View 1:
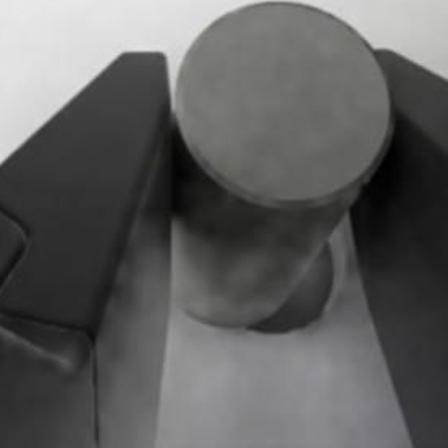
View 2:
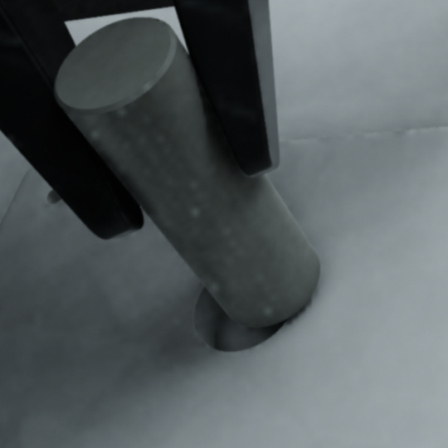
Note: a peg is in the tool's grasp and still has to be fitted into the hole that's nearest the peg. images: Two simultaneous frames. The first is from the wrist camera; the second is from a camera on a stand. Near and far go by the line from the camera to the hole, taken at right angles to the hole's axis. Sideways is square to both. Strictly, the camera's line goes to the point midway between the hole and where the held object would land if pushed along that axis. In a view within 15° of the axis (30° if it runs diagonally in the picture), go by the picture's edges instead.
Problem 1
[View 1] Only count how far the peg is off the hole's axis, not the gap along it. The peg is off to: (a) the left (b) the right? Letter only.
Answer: a

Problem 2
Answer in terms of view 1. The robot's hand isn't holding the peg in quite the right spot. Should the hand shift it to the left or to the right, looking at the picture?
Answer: It should shift it to the right.

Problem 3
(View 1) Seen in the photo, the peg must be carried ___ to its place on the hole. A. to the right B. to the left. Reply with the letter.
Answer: A
